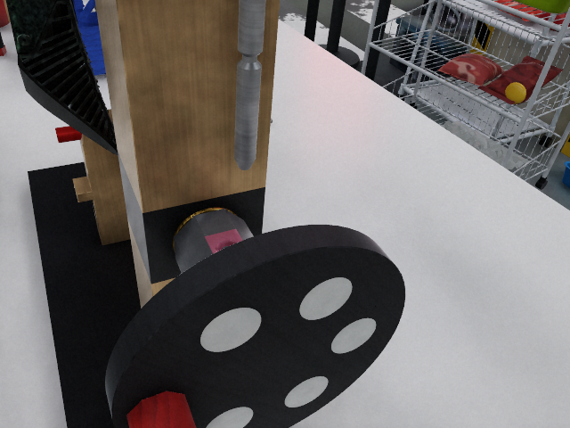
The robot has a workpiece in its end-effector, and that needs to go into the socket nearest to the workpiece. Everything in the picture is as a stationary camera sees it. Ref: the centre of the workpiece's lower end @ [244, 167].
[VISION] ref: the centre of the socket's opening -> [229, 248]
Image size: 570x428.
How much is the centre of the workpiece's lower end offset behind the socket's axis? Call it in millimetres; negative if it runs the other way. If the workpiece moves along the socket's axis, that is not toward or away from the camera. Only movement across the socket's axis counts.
1

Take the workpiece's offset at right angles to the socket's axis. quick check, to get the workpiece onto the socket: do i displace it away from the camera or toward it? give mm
toward the camera, 1 mm

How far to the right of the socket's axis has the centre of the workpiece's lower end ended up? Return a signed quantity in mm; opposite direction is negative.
4

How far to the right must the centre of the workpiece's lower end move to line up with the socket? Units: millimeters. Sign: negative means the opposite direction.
-4
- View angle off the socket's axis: 46°
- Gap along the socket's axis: 31 mm
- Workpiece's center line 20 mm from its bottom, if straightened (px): [247, 103]
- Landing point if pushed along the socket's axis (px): [241, 247]
